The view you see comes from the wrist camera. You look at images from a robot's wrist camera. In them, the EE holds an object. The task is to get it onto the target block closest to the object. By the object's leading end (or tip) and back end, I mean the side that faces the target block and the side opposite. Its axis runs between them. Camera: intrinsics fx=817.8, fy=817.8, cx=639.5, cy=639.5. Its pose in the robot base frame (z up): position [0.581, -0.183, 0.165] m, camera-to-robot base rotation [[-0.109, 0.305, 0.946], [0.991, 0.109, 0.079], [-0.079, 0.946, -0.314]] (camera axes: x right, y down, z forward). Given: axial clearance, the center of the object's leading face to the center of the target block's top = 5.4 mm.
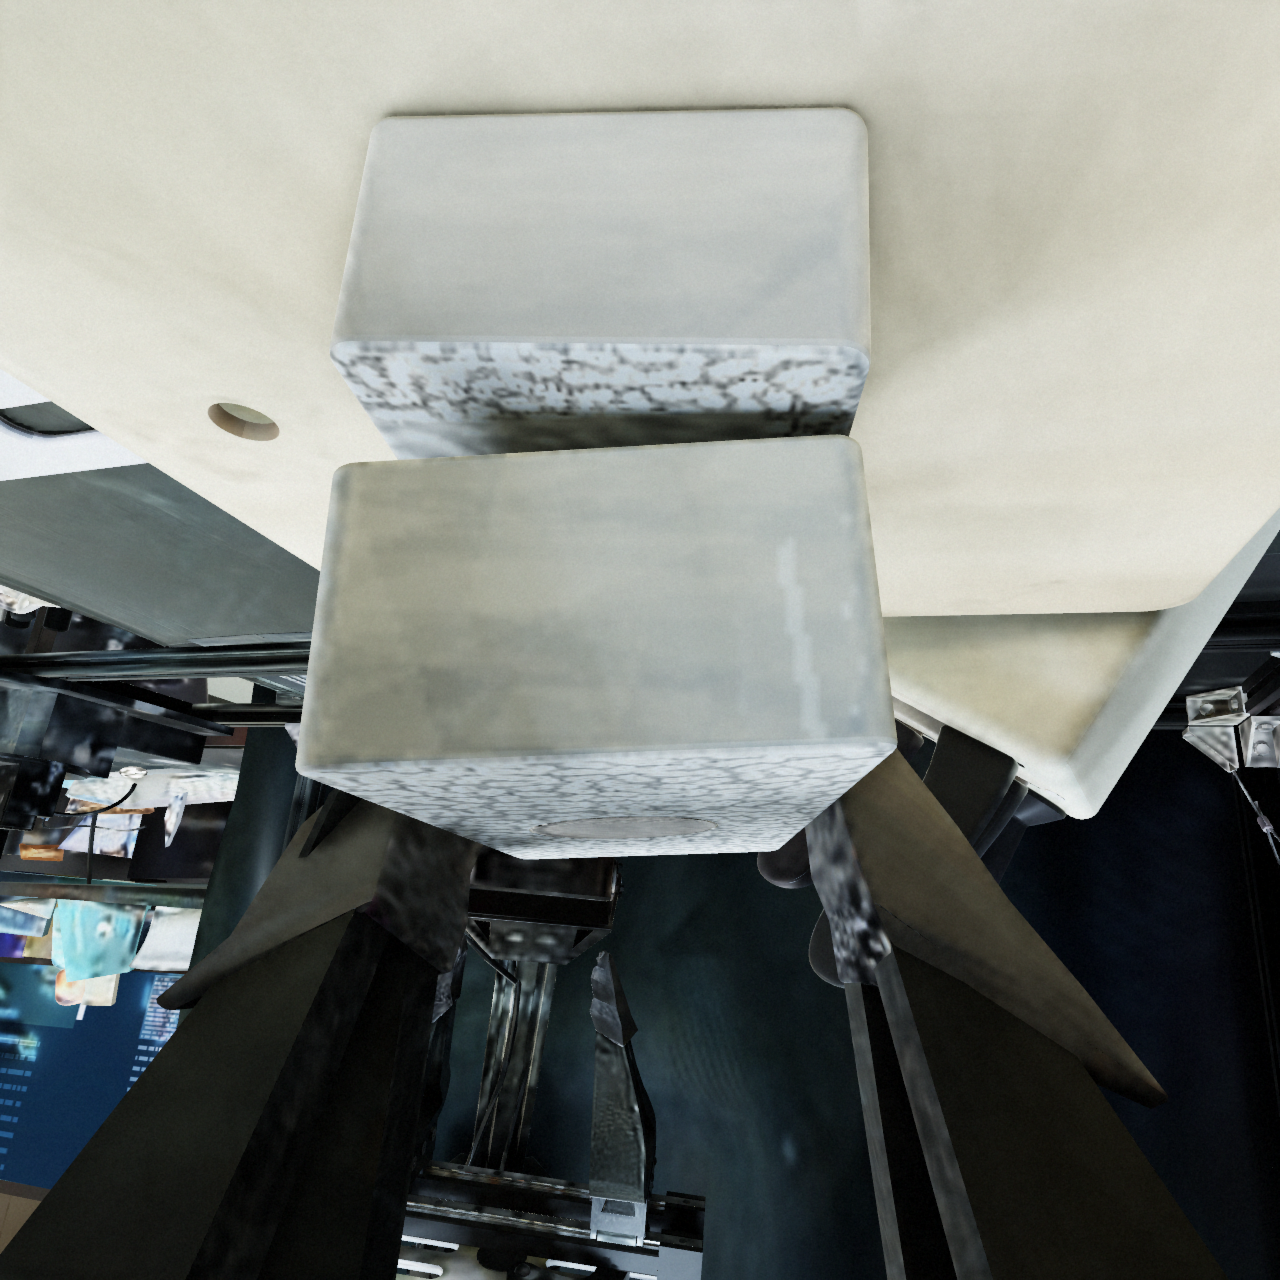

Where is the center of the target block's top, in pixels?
(631, 568)
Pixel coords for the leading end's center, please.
(627, 626)
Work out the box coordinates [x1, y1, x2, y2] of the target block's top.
[303, 337, 884, 674]
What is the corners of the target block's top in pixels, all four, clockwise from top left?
(303, 337), (884, 347), (781, 674), (527, 660)
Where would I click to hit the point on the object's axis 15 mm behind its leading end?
(630, 766)
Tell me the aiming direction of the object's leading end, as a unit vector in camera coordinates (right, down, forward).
[-0.03, -0.94, 0.33]
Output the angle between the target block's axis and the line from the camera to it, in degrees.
67
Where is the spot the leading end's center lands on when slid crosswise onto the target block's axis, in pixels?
(627, 617)
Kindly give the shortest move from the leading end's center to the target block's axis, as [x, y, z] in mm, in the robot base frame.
[-3.0, -0.3, 0.0]
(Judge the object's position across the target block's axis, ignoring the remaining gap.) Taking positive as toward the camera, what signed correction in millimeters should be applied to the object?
+3.0 mm
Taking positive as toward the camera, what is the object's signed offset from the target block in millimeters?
-3.0 mm
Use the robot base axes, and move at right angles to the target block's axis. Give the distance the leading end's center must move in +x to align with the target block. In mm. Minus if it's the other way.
-3.0
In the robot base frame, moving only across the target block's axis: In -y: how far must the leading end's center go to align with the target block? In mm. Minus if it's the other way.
0.3
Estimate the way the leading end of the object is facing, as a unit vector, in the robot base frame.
[0.03, -0.10, -0.99]
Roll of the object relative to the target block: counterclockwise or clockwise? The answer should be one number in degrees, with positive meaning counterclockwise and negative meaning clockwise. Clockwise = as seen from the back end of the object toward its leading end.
-1
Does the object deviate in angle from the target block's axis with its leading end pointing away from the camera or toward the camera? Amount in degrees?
1° away
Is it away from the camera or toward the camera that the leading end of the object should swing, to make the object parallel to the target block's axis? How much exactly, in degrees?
1° toward
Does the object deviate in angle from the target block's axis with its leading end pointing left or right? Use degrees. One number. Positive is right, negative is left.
-6
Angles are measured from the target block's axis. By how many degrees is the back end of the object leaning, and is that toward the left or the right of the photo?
6°, toward the right.
